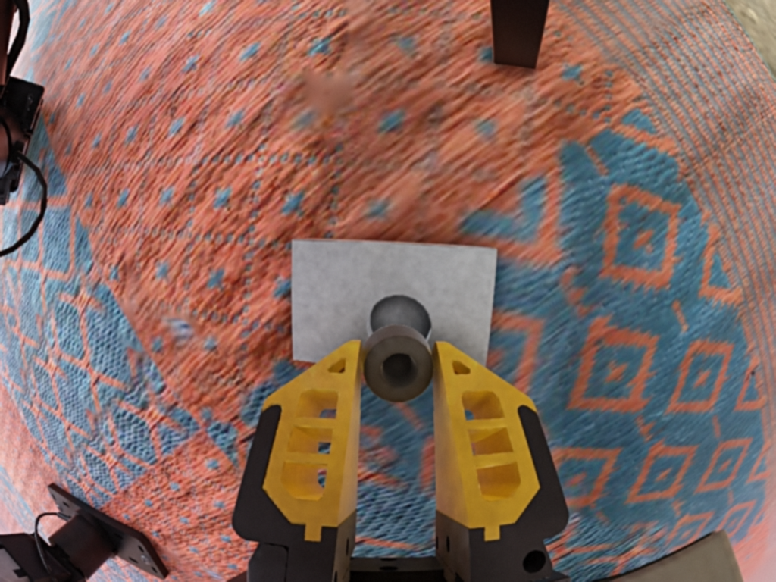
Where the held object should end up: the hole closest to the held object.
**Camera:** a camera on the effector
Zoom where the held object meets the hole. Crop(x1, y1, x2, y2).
crop(320, 280, 460, 420)
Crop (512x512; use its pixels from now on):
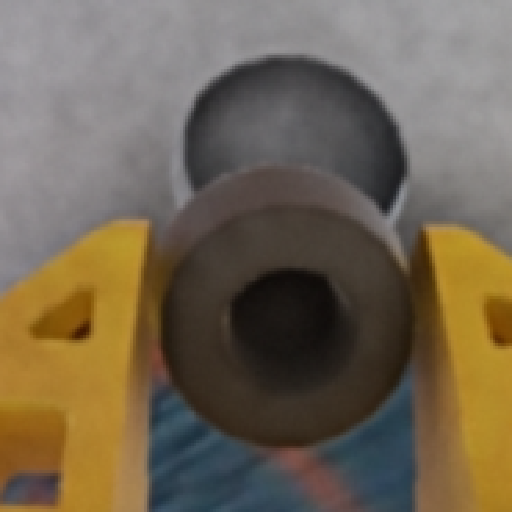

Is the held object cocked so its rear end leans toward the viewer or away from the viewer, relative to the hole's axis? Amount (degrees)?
6.4° toward

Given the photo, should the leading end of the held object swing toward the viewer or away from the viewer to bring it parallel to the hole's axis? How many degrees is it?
6.4° toward

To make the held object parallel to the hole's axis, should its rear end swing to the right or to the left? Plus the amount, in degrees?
9.6° left

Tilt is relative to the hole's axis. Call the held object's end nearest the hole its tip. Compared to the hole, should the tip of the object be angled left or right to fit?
Right.

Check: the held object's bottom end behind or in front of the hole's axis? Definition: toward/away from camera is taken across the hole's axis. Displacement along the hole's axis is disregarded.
Behind

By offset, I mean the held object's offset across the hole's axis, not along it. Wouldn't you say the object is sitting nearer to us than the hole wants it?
No
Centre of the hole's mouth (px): x=287, y=172
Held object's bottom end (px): x=276, y=288
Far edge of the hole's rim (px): x=250, y=278
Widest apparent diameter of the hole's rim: 239 px
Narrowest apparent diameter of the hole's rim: 227 px
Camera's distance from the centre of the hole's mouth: 14.2 cm
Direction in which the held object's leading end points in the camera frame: [-0.06, -0.11, 0.99]
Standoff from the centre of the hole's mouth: 18 mm
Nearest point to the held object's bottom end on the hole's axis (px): x=268, y=220
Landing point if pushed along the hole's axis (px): x=294, y=233
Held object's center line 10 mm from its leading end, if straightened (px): x=264, y=325
